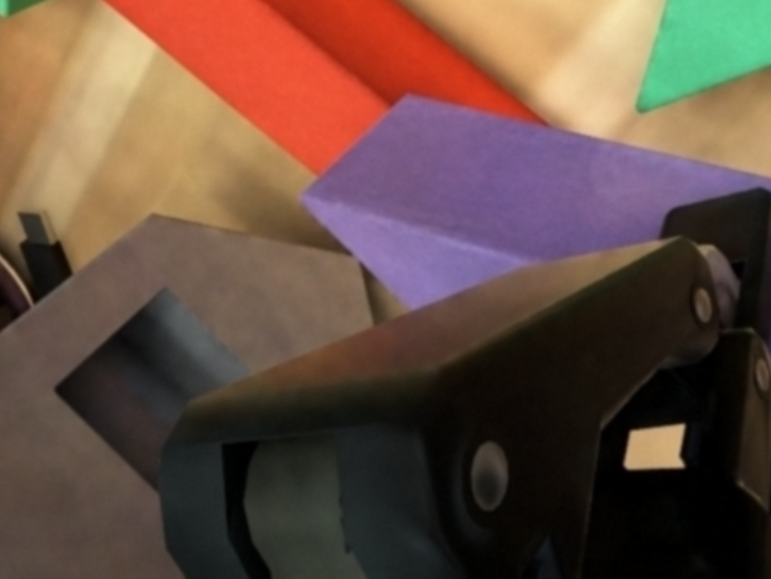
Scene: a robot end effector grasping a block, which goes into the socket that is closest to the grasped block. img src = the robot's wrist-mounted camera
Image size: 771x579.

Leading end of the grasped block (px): [474, 263]
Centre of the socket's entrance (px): [211, 431]
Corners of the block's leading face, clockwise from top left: [293, 199], [405, 96], [622, 316], [552, 454]
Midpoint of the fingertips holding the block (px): [746, 254]
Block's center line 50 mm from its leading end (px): [614, 173]
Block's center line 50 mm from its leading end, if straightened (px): [638, 159]
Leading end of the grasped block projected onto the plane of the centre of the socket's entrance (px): [225, 421]

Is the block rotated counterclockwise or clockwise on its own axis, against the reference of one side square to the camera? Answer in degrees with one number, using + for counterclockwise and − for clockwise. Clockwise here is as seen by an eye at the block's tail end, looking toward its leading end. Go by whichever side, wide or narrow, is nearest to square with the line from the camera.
+17.6

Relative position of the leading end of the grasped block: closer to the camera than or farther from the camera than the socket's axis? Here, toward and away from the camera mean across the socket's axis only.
Farther

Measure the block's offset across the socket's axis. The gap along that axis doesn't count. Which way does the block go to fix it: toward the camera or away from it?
Toward the camera, 4.6 mm.

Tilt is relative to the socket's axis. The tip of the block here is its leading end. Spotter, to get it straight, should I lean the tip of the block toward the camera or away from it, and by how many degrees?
Toward the camera, 10.3°

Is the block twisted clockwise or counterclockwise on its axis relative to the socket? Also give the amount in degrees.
Clockwise, 0.3°

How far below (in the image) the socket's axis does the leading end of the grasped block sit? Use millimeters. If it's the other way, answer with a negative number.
-0.3
